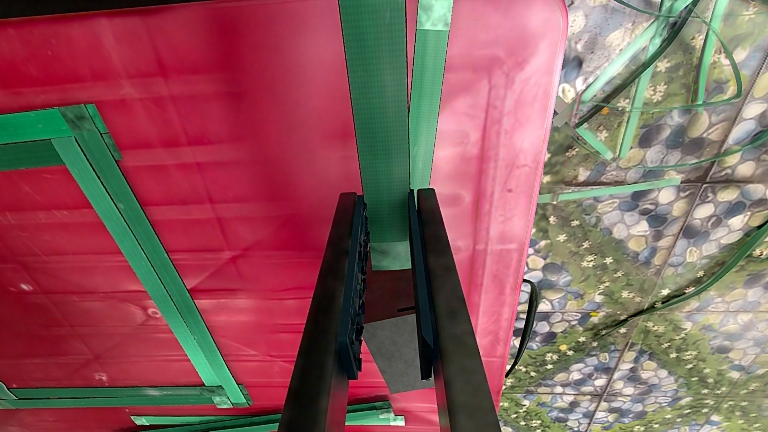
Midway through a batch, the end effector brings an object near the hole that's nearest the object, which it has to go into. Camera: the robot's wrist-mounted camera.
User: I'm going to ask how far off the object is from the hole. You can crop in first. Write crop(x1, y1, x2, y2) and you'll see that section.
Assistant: crop(290, 130, 540, 380)
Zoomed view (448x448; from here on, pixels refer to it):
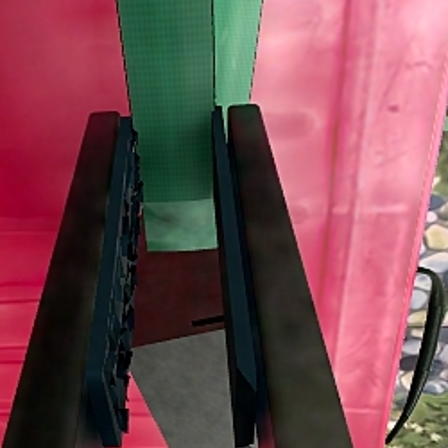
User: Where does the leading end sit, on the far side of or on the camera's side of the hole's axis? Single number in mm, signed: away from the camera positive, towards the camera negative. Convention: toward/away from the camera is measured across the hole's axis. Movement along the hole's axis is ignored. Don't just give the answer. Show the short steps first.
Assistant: Leading end at (183, 248), hole at (223, 318)
Gap along the axis ≈ 25.6 mm
Pushed straight in, it lands at (215, 331)
Its miss has a component of 8.9 px towards the camera
Scale that way ≈ 3.02 px/mm
Offset = 8.9 / 3.02 = 2.9 mm
So: -2.9
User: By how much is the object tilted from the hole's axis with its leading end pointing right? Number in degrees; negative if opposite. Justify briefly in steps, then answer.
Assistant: Leading end at (183, 248)
30 mm back along its center line: (174, 133)
If it were straight, that would be at (137, 129)
The difference has a component of 33.3 px right
At about 5.24 px/mm, that's 33.3 / 5.24 = 6.4 mm
Its back end leans asin(6.4 / 30) = 12° that way, so its leading end points left
So: -12
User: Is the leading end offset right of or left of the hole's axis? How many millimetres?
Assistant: left, 3.0 mm
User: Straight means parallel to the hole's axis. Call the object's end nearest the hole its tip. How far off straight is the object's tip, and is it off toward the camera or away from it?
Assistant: 10°, away from the camera
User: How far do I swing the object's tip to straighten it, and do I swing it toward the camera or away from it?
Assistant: 10°, toward the camera
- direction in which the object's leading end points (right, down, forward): [0.07, 0.82, 0.57]
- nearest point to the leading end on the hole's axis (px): (192, 236)
